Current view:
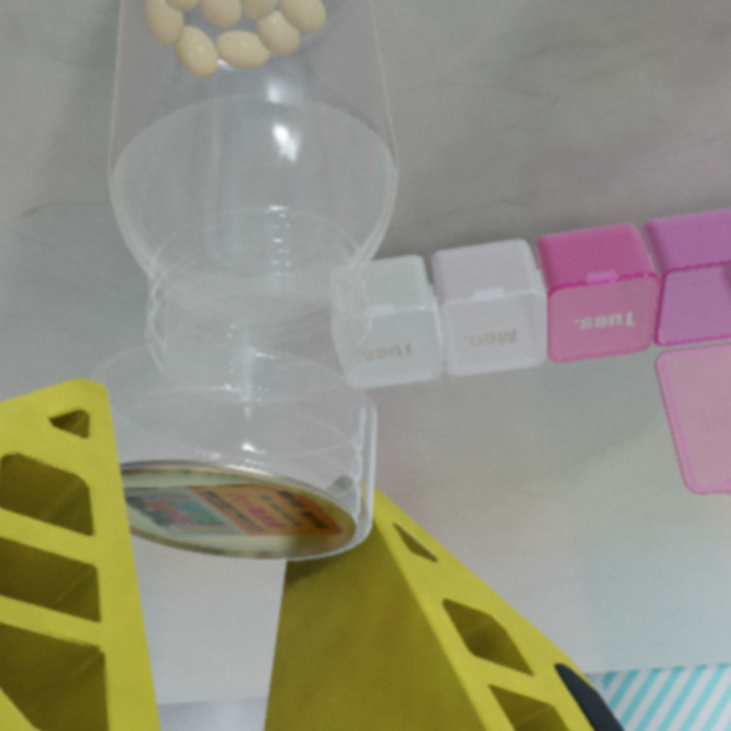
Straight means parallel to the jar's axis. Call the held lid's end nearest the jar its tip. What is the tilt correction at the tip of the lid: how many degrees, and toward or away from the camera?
6° away from the camera

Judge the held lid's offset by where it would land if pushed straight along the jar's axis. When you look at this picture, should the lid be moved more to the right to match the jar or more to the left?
right

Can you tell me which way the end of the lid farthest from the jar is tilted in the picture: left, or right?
Left

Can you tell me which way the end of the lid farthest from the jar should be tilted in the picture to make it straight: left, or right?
Right

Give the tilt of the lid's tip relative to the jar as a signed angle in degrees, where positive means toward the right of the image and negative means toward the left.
+8°

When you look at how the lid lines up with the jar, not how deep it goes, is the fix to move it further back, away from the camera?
Yes
